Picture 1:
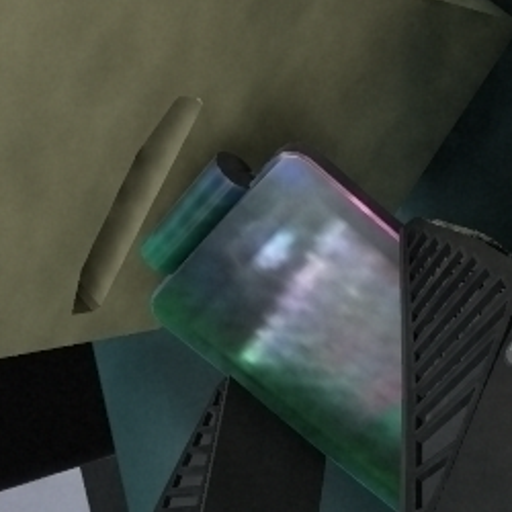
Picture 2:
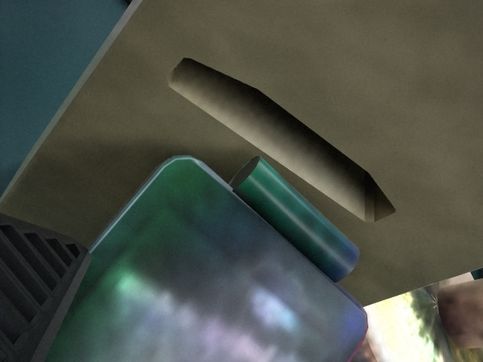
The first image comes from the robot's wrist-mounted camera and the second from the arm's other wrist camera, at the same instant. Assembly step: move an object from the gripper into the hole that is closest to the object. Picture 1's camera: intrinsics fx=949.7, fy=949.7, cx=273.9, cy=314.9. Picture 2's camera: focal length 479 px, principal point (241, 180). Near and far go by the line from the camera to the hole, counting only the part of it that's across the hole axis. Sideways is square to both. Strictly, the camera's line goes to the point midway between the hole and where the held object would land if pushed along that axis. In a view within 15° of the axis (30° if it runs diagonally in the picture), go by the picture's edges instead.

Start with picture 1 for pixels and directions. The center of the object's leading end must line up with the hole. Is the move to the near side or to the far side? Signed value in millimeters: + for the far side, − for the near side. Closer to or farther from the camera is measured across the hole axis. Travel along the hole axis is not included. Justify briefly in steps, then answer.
Picture 1: leading end at (178, 200), hole at (128, 212)
Picture 2: leading end at (307, 202), hole at (296, 148)
Let g be the gap along the axis, d the offset away from picture 1's camera, and s the offset to the right in picture 1
s ≈ 8.4 mm
In picture 1 it looks 4.5 mm out along the axis: 0.83 g + 0.56 d - 0.02 s = 4.5
In picture 2 it looks 3.3 mm across the axis (right is positive): -0.95 d + 0.32 s = 3.3
Solving: g = 6.1 mm, d = -0.6 mm
So: 0.6

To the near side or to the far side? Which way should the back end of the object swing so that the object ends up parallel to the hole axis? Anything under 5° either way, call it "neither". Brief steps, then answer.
If it were straight, the object would be seen about 57° from end-on
It's seen about 91° from end-on
Its back end leans 91 - 57 = 34° to the far side, so its leading end points to the near side
So: Near side

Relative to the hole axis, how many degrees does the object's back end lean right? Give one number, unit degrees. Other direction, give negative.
7

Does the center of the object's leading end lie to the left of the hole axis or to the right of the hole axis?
Right
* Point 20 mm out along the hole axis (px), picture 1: (191, 280)
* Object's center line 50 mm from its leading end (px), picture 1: (377, 365)
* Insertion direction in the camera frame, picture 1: [-0.64, -0.66, 0.40]
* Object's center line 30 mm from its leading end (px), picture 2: (207, 338)
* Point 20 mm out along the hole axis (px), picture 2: (285, 239)
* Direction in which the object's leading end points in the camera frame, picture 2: [0.60, -0.76, 0.26]
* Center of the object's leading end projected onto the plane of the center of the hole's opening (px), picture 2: (309, 178)
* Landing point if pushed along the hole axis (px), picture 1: (159, 181)

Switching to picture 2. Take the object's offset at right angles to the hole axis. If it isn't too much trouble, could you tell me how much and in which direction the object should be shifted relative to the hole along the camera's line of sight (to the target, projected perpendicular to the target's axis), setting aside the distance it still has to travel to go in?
7.9 mm toward the camera
